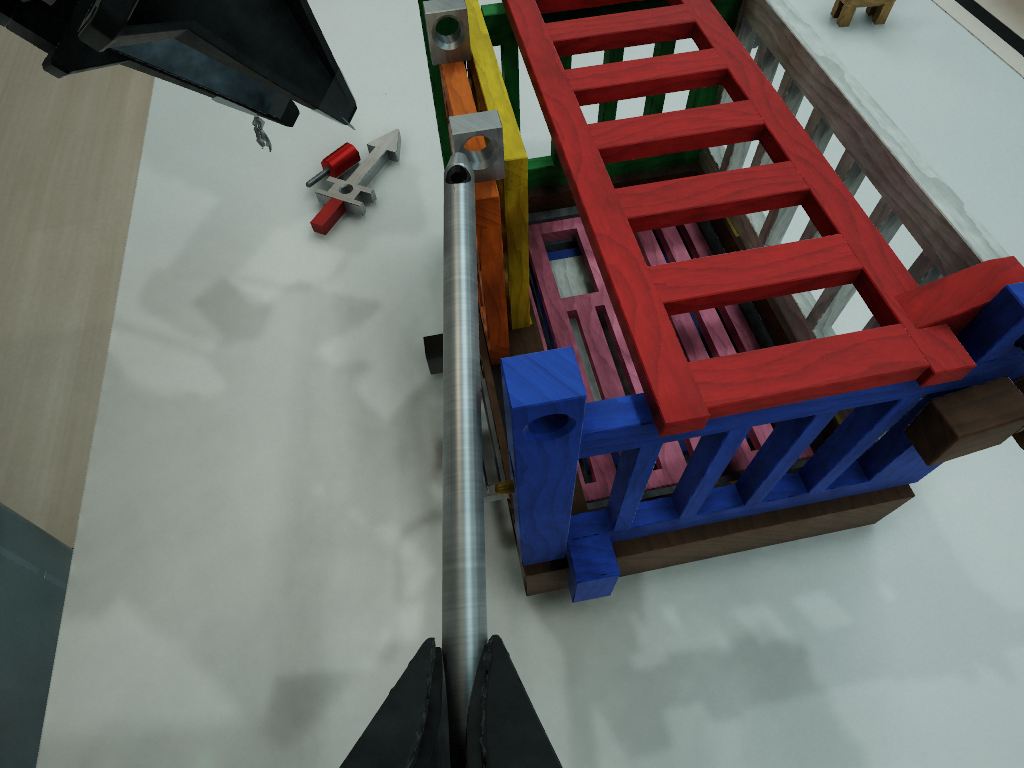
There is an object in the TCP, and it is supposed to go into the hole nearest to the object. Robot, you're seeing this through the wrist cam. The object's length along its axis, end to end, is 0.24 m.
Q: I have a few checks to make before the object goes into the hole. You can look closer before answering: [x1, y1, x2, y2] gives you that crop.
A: [360, 60, 540, 240]
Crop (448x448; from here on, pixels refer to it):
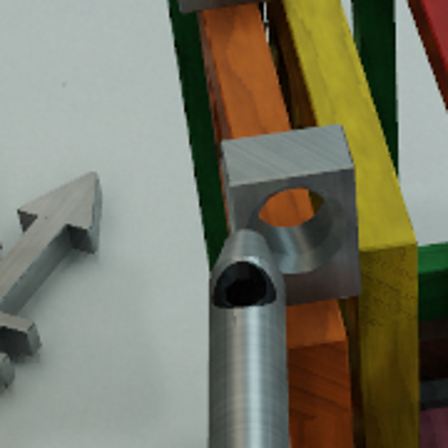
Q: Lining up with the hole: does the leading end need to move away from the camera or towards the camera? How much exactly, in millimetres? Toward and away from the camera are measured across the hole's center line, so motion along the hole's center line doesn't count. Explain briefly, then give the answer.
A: Leading end at [246, 245], hole at [297, 229]
Gap along the axis ≈ 7.4 mm
Pushed straight in, it lands at [236, 202]
Its miss has a component of 40.8 px towards the camera
Scale that way ≈ 7.84 px/mm
Offset = 40.8 / 7.84 = 5.2 mm
Answer: Away, 5.2 mm
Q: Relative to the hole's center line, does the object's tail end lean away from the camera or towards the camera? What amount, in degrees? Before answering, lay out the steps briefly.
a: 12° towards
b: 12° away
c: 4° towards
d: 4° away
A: Leading end at [246, 245]
20 mm back along its center line: [247, 386]
If it were straight, that would be at [274, 370]
The difference has a component of 10.7 px away from the camera
At about 7.79 px/mm, that's 10.7 / 7.79 = 1.4 mm
Its tail end leans asin(1.4 / 20) = 4° that way, so its leading end points towards the camera
Answer: d
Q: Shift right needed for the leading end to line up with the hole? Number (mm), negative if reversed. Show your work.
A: Leading end at [246, 245], hole at [297, 229]
Gap along the axis ≈ 7.4 mm
Pushed straight in, it lands at [236, 202]
Its miss has a component of 52.3 px left
Scale that way ≈ 9.0 px/mm
Offset = 52.3 / 9.0 = 5.8 mm
Answer: 5.8
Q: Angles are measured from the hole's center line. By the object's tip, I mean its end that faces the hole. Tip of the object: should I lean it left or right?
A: Left.
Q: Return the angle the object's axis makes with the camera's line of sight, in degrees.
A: 42°
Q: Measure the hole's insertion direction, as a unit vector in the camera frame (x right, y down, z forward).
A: [-0.19, -0.83, 0.53]
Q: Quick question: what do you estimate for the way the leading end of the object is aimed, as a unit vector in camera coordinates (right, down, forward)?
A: [-0.05, -0.89, 0.46]
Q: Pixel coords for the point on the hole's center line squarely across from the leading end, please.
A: [307, 271]
